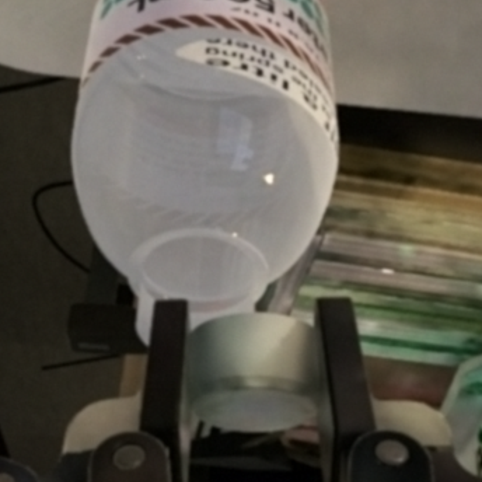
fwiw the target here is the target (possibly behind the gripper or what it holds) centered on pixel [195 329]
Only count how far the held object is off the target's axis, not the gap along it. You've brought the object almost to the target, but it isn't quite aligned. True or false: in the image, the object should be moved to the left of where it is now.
True
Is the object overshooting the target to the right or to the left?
right
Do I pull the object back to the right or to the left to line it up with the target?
left
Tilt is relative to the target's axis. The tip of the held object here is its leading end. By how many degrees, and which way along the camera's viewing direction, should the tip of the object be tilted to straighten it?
8° away from the camera
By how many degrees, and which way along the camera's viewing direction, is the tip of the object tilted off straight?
8° toward the camera
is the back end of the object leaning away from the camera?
yes
